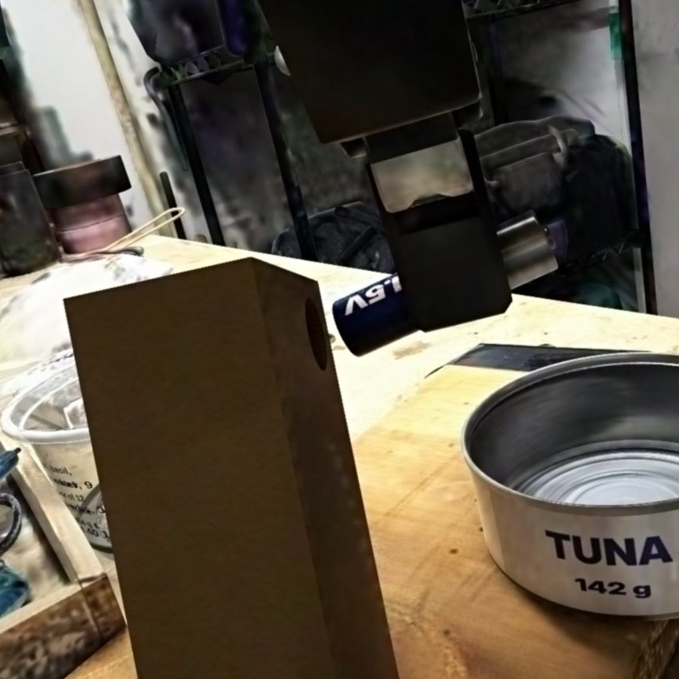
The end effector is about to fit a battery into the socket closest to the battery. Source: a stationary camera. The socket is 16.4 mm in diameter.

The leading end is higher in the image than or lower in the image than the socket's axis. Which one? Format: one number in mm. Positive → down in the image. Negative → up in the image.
0.5
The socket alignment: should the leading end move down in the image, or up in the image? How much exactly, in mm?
0.5 mm up
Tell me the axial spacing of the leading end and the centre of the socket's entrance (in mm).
5.3
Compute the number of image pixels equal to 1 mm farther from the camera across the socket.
0.9
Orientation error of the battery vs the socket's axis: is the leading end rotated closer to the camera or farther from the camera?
Farther
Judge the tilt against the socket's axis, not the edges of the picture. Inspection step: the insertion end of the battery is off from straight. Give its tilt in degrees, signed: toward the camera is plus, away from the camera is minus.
-6°
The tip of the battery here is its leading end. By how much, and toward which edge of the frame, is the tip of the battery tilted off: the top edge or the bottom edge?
12° toward the bottom edge
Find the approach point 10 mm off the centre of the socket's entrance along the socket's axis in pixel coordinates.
[360, 324]
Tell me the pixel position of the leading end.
[345, 330]
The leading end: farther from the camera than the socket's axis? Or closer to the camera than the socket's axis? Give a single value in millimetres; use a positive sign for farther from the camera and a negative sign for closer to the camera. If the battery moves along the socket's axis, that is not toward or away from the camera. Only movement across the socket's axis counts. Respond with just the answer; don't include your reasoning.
7.3
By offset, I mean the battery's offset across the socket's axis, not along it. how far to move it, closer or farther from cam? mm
closer, 7.3 mm
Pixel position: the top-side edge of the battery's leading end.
[333, 302]
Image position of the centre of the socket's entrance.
[316, 334]
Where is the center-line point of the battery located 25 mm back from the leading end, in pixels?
[444, 285]
